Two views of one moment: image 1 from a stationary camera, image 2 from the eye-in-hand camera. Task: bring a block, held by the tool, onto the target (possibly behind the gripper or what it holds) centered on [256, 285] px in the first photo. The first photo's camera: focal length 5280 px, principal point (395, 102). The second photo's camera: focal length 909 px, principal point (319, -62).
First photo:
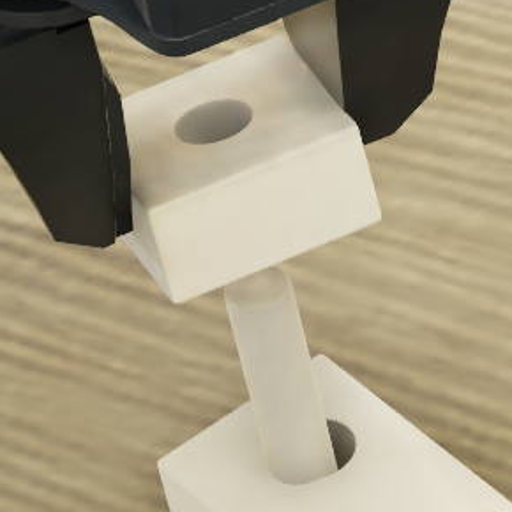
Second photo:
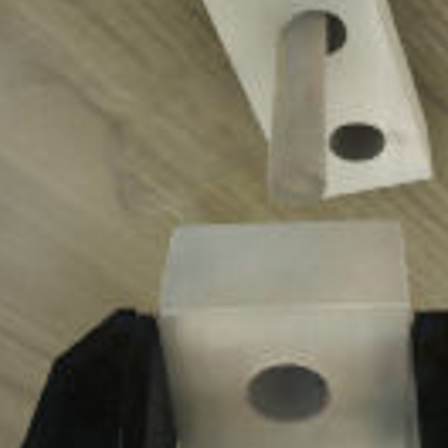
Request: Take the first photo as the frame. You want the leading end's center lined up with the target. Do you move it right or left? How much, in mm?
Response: 0.4 mm left

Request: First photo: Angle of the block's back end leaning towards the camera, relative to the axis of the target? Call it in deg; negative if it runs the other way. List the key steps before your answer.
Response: If it were straight, the block would be seen about 48° from end-on
It's seen about 59° from end-on
Its back end leans 59 - 48 = 11° away from the camera, so its leading end points towards the camera
Answer: -11

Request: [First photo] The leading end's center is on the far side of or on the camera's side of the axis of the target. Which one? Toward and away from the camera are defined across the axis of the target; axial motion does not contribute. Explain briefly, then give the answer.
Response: The first photo: leading end at (241, 216), target at (256, 285)
The second photo: leading end at (291, 300), target at (296, 188)
Let g be the gap along the axis, d the offset away from the first photo's camera, and s the offset to the right in the first photo
s ≈ 0.4 mm
In the first photo it looks 9.2 mm out along the axis: 0.74 g + 0.68 d = 9.2
In the second photo it looks 15.1 mm out along the axis: 0.78 g - 0.62 d + 0.1 s = 15.1
Solving: g = 16.1 mm, d = -4.0 mm
Answer: camera's side

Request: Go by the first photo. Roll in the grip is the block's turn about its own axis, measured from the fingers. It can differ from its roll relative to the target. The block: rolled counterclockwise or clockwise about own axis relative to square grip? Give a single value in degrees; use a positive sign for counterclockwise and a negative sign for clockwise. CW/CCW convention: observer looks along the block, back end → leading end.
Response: 1
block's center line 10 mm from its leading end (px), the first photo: (223, 152)
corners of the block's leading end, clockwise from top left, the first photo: (99, 211), (306, 126), (387, 220), (173, 309)
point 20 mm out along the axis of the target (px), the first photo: (228, 176)
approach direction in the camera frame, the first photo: [0.17, 0.74, 0.66]
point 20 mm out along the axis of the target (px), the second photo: (293, 309)
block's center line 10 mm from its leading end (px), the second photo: (290, 361)
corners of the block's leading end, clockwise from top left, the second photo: (172, 223), (400, 215), (399, 370), (193, 376)
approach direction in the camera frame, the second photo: [0.01, -0.58, 0.81]
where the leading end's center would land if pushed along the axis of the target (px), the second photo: (294, 205)
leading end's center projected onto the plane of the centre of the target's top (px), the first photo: (264, 304)
